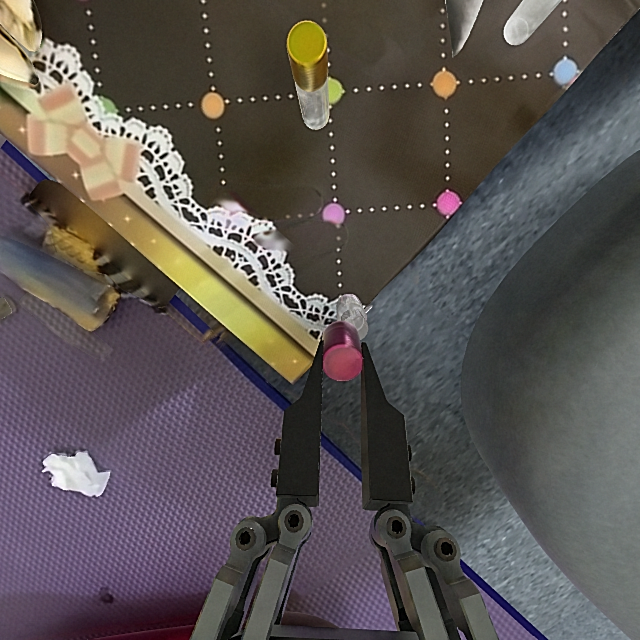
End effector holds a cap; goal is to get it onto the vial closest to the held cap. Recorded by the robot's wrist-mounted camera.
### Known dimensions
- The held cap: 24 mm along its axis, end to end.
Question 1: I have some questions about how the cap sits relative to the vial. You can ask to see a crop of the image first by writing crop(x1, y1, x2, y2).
crop(290, 270, 390, 370)
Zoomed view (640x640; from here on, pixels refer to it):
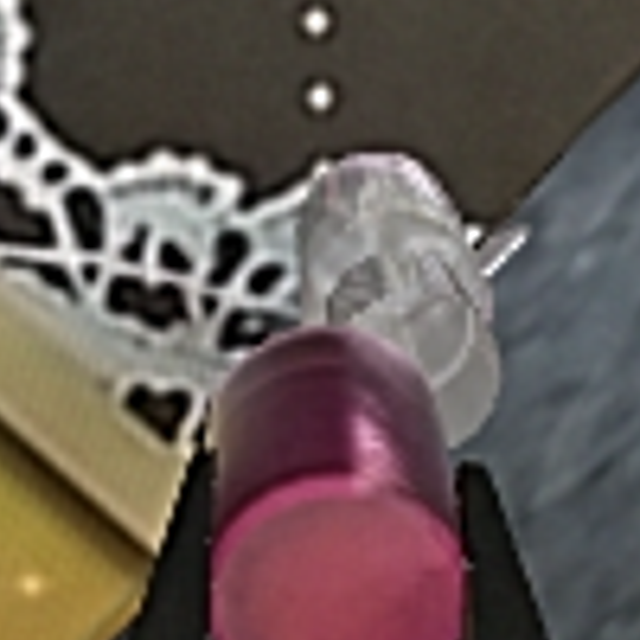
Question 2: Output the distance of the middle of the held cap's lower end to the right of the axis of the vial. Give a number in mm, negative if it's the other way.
-7
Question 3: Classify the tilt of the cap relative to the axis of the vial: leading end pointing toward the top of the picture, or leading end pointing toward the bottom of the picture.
Up
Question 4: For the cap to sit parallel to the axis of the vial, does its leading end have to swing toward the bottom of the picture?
Yes
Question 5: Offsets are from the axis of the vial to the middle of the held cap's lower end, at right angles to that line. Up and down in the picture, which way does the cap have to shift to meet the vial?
Up
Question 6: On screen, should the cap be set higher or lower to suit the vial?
higher
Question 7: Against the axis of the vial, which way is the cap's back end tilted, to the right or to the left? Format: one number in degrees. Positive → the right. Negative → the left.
1
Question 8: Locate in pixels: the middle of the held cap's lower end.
(325, 433)
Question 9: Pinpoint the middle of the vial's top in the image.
(415, 374)
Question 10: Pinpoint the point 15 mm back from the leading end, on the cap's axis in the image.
(332, 534)
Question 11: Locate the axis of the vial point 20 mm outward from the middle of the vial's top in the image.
(435, 434)
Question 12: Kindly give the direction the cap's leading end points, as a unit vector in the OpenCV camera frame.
[0.02, -0.39, 0.92]
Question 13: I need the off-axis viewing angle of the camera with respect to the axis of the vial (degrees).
12
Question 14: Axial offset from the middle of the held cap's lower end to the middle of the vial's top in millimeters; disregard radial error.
Can't tell exactly from nearly end-on: probably 0 to 12 mm. A look from the side would help.
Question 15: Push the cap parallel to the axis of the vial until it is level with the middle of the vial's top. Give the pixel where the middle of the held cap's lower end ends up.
(323, 414)
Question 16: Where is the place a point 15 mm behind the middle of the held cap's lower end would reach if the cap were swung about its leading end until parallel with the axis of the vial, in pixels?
(330, 484)
